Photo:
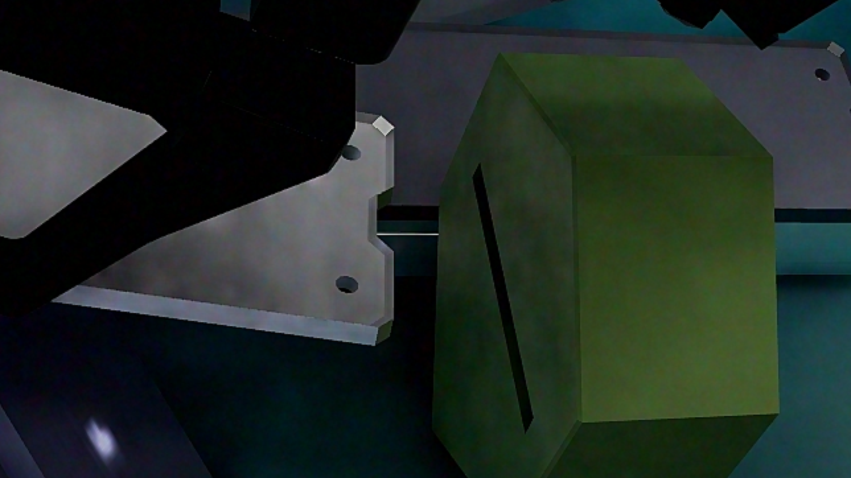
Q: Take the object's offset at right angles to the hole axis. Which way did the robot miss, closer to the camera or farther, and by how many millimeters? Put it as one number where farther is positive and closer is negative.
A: +9 mm
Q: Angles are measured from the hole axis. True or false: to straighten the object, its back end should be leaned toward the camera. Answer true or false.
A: true
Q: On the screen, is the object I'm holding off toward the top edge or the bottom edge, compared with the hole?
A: top
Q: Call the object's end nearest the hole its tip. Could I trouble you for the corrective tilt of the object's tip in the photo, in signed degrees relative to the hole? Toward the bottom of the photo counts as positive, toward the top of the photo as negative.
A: -9.1°
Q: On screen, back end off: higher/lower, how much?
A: Higher, 9.1°
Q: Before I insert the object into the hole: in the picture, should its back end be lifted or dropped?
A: Dropped
